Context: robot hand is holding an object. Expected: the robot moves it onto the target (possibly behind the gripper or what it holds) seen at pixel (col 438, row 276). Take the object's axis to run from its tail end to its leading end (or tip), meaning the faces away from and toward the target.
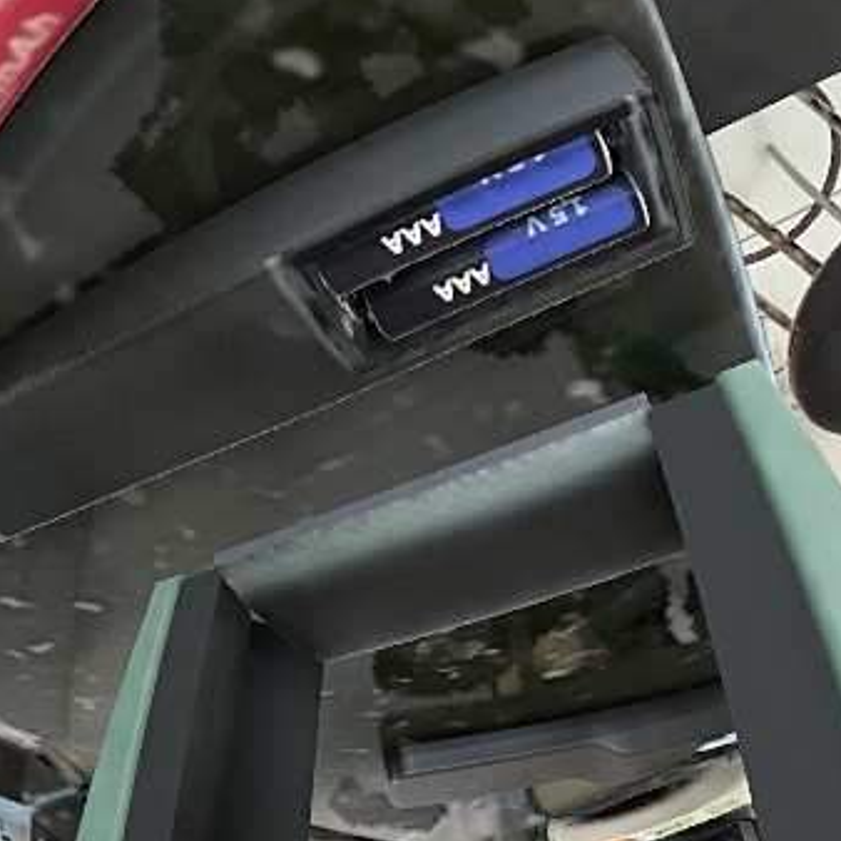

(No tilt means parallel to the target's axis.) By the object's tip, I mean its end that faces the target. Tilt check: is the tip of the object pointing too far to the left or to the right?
right

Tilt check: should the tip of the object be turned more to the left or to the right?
left

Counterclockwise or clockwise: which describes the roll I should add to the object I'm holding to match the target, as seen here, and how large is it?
Clockwise, 4.0°.

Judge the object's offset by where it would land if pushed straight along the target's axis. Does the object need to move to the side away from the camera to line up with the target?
No

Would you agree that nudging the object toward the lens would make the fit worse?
No

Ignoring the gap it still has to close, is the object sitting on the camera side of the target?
No

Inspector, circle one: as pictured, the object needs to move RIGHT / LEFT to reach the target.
Right

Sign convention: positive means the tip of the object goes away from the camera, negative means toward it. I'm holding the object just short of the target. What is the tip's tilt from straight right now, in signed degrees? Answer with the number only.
6.0

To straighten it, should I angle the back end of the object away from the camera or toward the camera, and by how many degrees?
Away from the camera, 6.0 degrees

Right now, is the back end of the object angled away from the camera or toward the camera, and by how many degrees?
Toward the camera, 6.0 degrees
